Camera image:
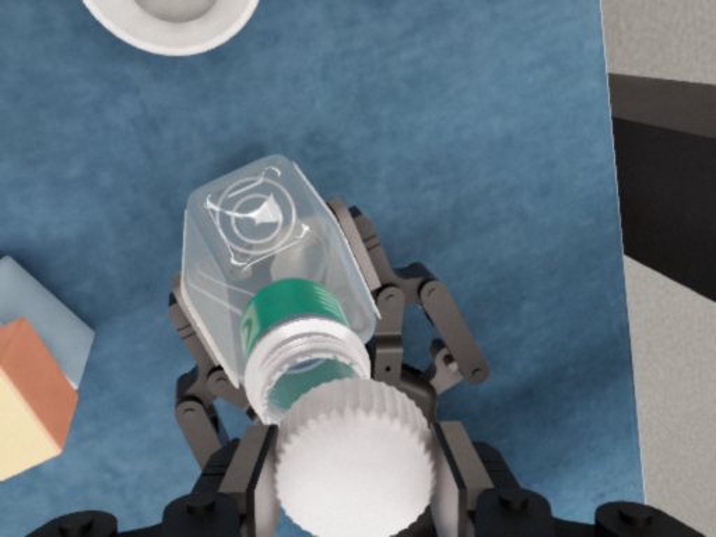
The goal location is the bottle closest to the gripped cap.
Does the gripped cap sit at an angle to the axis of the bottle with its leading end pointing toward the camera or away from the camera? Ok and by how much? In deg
Away, 3.8°

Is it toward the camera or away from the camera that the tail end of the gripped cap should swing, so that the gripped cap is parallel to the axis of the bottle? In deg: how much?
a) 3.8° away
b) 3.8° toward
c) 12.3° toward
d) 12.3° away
a

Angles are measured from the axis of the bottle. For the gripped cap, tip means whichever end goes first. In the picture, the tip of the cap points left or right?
right

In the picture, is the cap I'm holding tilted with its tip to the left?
No

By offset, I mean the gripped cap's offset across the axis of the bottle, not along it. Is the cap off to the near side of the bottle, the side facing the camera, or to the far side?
near

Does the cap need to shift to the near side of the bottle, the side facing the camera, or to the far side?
far

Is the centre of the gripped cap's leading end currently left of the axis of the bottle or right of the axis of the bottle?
Right

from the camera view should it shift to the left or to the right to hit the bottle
to the left
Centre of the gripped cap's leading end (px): x=353, y=444
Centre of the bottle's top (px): x=317, y=402
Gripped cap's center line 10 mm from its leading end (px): x=354, y=470
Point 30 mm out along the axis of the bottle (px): x=340, y=471
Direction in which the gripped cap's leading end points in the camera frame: [-0.01, -0.35, 0.94]
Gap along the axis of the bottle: 25.5 mm
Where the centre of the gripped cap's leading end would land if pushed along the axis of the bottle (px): x=332, y=389
